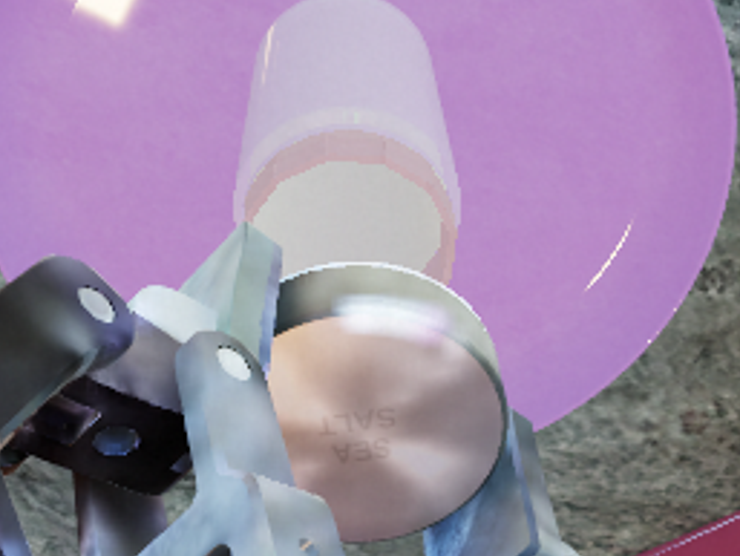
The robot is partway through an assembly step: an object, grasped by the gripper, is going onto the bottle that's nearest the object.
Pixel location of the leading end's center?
(355, 384)

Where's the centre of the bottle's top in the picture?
(348, 250)

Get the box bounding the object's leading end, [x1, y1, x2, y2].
[211, 260, 496, 492]

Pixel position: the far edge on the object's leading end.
(359, 492)

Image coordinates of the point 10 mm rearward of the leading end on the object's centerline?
(357, 420)

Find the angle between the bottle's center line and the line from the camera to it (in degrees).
29.3°

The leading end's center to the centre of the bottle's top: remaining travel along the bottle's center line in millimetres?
32.1 mm

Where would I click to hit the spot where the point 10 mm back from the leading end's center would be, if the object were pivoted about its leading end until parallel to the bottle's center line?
(356, 422)

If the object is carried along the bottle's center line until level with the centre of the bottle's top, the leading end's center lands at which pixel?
(351, 280)

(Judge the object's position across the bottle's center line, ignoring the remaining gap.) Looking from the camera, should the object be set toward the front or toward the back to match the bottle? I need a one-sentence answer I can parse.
It should be set toward the front.

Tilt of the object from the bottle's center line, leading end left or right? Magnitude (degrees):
Left, 1.0°

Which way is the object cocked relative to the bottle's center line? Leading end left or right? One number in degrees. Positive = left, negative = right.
1.0
